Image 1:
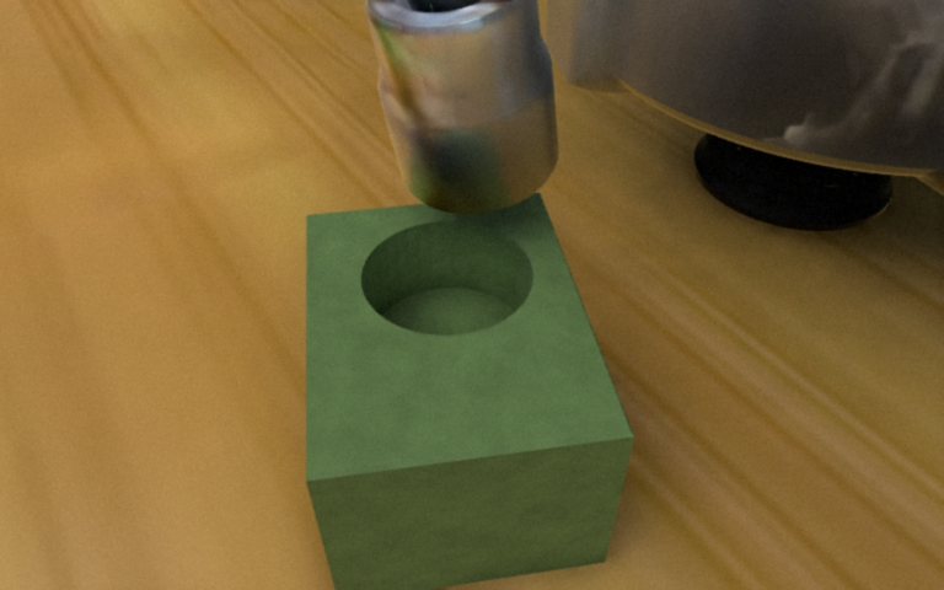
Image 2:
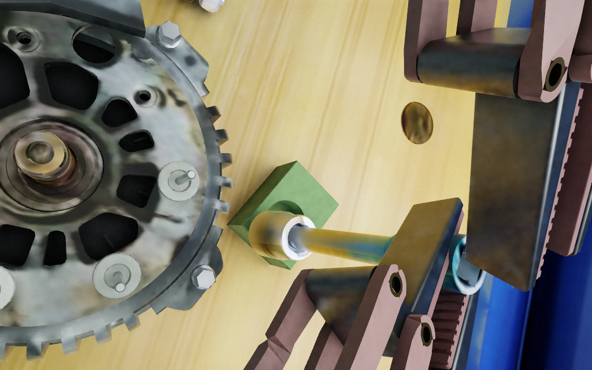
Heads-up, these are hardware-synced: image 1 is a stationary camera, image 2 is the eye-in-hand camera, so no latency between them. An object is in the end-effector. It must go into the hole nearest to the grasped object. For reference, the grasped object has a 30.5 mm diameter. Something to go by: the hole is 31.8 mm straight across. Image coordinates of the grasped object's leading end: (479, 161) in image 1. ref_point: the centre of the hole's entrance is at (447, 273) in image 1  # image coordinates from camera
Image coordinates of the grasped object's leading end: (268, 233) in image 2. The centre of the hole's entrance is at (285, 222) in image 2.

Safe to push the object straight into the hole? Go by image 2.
No. Tilt the object's back end 2° toward the top of the picture and 10° nearer to the camera, pivoting on its leading end. Shift the object 0.0083 m toward the top of the picture and 0.0181 m further from the camera. Then slide it straight in.
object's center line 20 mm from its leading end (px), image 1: (463, 71)
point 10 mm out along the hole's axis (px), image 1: (445, 230)
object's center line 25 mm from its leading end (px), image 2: (289, 236)
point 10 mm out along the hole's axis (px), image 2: (291, 222)
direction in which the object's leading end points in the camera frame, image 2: [-0.59, 0.03, 0.81]
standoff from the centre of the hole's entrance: 0.0121 m
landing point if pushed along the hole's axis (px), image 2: (261, 232)
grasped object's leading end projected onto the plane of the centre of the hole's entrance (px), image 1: (479, 212)
